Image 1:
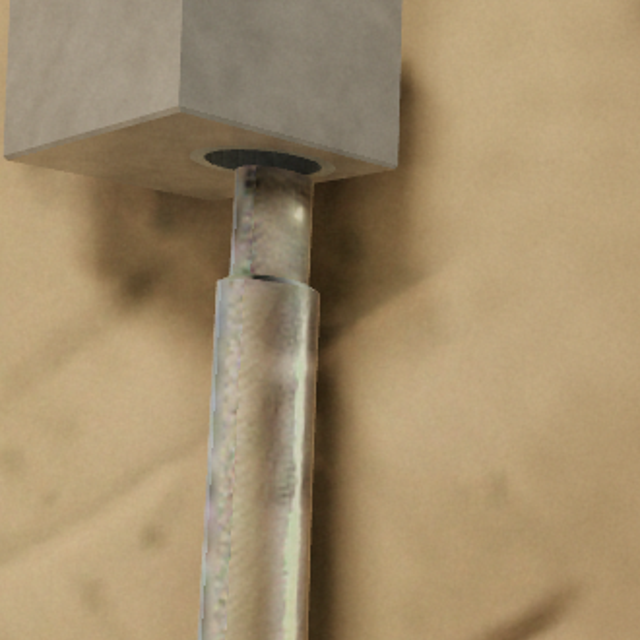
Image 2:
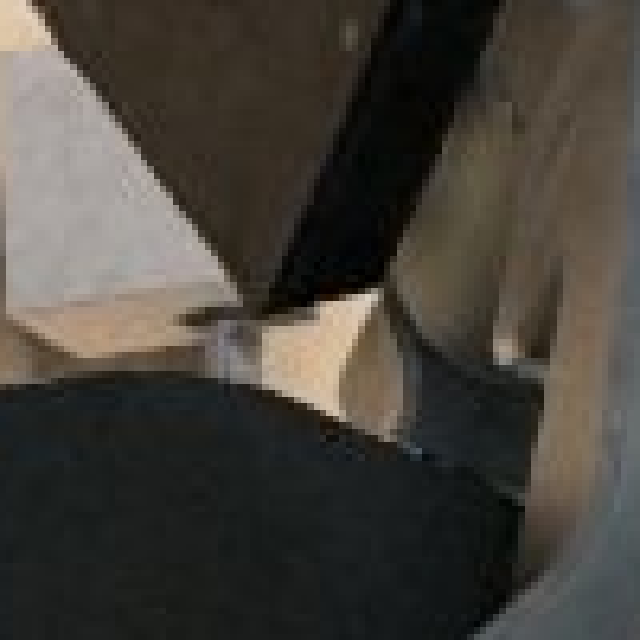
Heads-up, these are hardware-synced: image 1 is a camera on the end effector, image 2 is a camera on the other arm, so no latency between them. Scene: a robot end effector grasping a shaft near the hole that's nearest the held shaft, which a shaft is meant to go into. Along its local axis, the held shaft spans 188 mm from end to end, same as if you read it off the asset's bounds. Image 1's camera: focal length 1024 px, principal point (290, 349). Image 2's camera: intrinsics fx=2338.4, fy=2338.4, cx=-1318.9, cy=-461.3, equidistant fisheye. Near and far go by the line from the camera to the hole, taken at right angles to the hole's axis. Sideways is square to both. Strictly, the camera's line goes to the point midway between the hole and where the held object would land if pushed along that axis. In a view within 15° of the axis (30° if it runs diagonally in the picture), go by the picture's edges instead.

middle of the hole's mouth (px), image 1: (264, 163)
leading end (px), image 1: (275, 174)
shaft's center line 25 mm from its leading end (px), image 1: (267, 349)
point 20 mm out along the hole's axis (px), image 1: (259, 303)
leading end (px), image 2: (235, 328)
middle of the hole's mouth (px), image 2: (225, 317)
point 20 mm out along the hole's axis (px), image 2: (228, 446)
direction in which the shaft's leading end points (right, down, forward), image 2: [0.18, -0.85, 0.50]
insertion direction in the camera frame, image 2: [0.17, -0.86, 0.49]
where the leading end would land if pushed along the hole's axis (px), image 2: (234, 317)
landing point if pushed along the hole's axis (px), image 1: (275, 163)
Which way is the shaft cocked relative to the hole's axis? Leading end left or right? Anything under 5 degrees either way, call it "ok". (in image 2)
ok
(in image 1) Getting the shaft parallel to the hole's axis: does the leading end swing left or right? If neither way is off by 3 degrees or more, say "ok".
ok
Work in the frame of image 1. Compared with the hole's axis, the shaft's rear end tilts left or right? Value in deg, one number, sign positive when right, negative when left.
-1
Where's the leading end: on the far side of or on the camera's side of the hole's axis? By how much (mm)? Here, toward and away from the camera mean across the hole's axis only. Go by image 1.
0.2 mm to the camera's side
